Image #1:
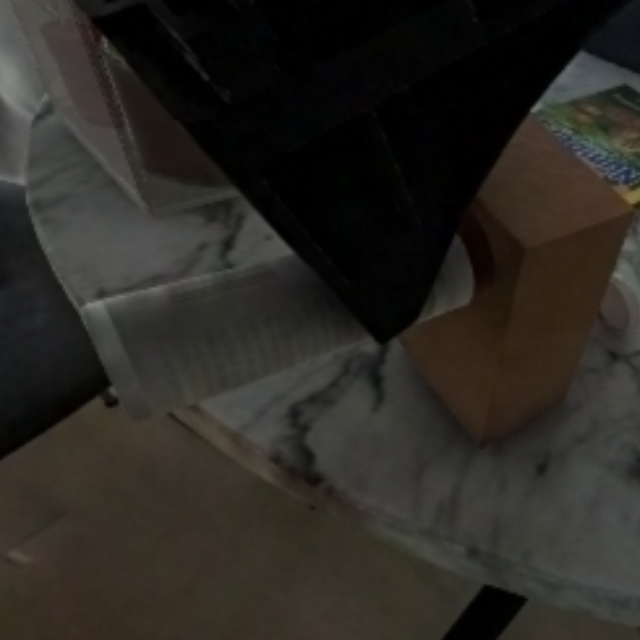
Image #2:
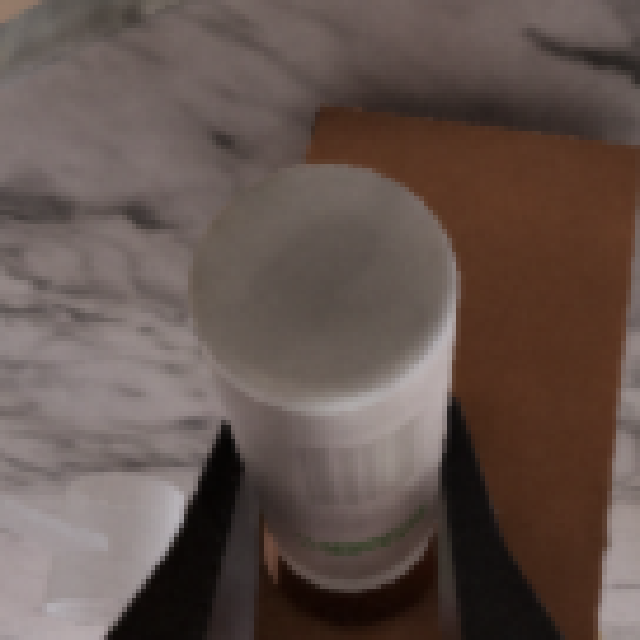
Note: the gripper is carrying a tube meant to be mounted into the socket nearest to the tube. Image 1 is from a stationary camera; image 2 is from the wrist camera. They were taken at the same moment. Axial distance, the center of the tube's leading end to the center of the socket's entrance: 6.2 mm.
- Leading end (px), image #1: (449, 263)
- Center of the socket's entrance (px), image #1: (466, 249)
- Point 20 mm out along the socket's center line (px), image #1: (406, 269)
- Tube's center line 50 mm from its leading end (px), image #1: (269, 317)
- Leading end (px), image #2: (352, 505)
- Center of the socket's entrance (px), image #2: (355, 533)
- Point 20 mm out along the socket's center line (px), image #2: (348, 494)
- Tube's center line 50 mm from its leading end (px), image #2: (337, 388)
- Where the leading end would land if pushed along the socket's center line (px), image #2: (354, 517)
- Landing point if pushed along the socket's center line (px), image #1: (466, 257)
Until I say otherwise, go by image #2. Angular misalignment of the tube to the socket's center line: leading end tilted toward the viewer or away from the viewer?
Away
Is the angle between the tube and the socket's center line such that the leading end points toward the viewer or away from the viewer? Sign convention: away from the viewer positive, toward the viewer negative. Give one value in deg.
2
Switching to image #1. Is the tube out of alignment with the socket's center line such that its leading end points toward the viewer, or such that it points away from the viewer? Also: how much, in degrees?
0°
